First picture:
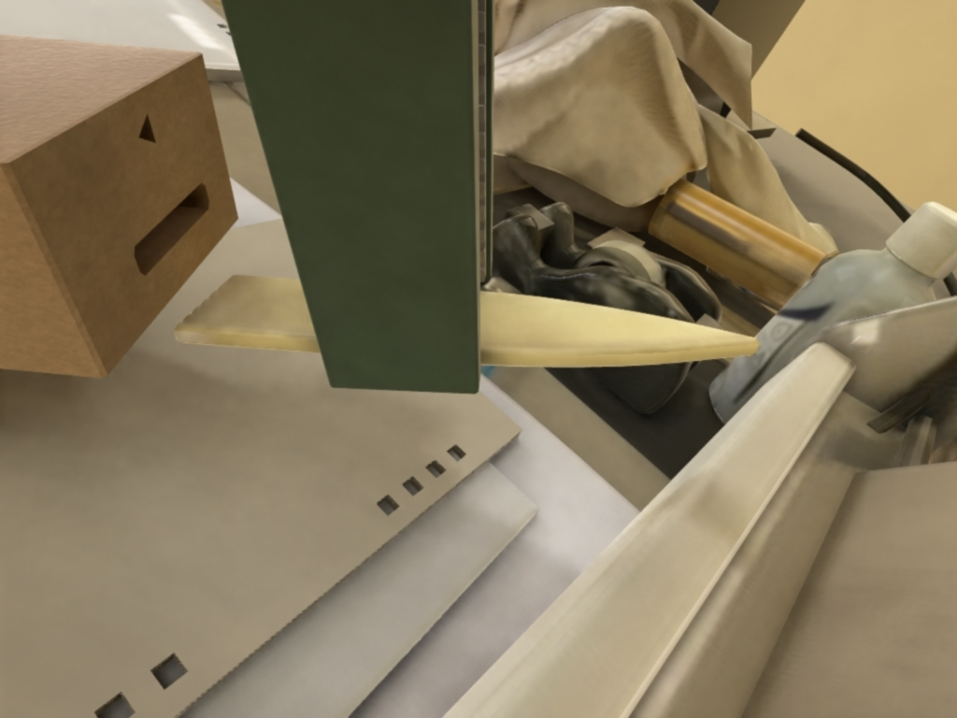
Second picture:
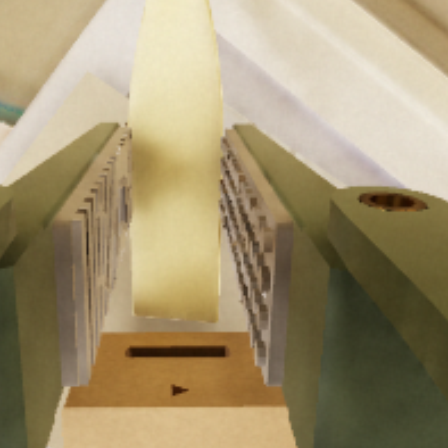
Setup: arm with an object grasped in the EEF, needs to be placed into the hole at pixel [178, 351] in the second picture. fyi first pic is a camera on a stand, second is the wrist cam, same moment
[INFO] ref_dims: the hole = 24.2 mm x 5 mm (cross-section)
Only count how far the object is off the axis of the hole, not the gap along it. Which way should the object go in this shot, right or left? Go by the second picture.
It should go right.
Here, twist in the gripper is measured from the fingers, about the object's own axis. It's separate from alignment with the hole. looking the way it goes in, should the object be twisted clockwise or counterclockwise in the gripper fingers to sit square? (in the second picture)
counterclockwise
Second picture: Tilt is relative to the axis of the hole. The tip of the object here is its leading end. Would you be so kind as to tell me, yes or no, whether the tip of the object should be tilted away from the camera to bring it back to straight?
No
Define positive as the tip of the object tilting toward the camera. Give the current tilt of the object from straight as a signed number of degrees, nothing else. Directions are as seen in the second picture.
-2
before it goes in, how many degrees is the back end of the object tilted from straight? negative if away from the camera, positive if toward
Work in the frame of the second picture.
+2°
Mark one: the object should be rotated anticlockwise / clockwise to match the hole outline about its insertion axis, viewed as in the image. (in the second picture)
anticlockwise
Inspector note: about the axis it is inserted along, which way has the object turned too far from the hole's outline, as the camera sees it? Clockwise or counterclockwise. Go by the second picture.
clockwise
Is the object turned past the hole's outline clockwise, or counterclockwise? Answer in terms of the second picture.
clockwise
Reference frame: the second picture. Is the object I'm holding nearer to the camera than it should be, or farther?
It's farther than it should be.
